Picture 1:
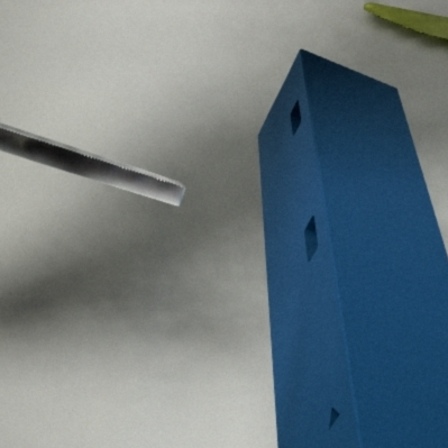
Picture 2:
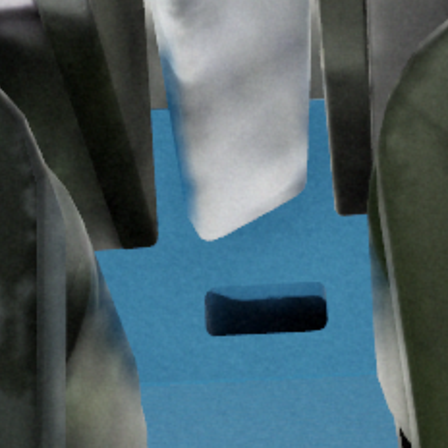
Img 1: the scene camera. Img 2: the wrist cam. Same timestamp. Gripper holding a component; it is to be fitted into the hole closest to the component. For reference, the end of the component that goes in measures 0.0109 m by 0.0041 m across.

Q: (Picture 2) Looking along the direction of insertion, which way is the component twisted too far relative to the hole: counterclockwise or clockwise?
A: counterclockwise
